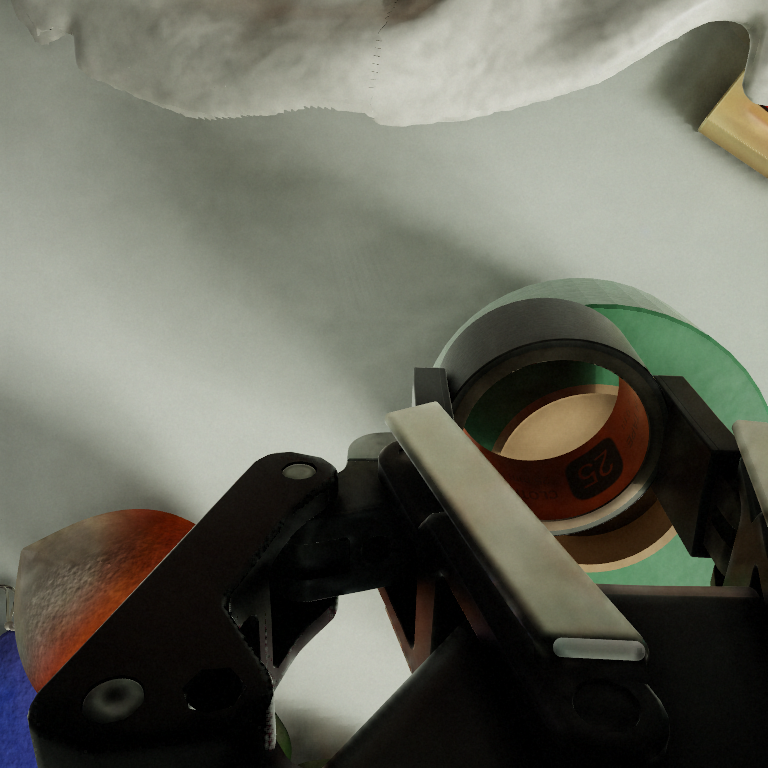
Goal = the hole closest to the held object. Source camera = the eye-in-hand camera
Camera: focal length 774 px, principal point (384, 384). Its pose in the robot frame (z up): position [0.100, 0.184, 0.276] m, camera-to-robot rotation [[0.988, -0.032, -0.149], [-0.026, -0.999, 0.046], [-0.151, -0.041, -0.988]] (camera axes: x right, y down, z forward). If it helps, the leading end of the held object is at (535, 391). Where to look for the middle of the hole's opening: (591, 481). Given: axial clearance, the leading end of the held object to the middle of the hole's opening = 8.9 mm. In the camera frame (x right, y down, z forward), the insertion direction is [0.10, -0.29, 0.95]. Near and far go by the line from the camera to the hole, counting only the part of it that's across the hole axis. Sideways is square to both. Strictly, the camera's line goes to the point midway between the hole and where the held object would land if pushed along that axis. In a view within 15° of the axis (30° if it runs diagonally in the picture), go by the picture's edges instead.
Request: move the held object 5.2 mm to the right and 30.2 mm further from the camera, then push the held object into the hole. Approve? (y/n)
No. Tilt the held object's rear end 9° nearer to the camera, pivoting on its leading end. Then make that move, and slide it straight in.
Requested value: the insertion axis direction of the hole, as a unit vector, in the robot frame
[-0.04, 0.33, -0.94]
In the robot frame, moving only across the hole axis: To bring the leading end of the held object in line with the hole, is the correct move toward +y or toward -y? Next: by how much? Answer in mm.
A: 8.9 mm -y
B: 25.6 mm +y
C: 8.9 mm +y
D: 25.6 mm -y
D
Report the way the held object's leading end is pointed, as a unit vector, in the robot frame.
[-0.11, 0.46, -0.88]
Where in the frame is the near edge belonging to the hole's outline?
(561, 396)
